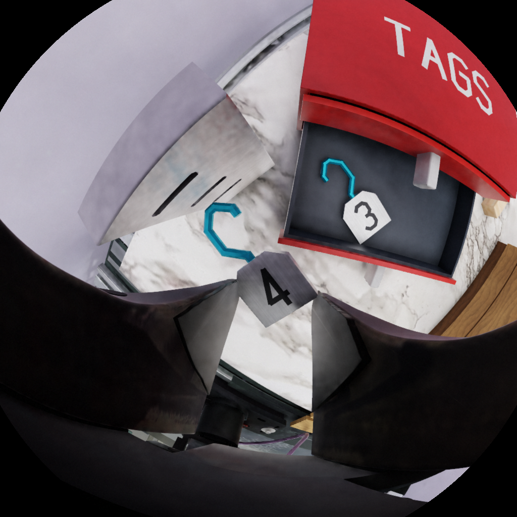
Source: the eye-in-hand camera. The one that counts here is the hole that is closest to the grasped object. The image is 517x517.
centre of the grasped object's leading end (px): (209, 206)
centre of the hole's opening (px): (208, 191)
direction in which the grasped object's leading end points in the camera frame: [-0.62, -0.79, -0.05]
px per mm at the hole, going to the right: 2.1
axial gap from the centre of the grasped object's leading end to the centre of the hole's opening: 5 mm
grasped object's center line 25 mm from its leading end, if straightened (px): (238, 243)
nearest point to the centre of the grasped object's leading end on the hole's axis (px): (214, 199)
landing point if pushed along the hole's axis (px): (203, 198)

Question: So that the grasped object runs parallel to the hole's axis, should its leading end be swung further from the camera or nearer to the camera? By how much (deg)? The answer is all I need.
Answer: 8° nearer

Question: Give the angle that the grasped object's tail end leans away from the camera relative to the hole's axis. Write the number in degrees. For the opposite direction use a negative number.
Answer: -8

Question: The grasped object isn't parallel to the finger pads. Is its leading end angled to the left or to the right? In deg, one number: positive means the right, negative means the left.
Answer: -45

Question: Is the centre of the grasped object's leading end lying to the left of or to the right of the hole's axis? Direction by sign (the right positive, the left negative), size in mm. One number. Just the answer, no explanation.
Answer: -4
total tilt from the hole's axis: 8°
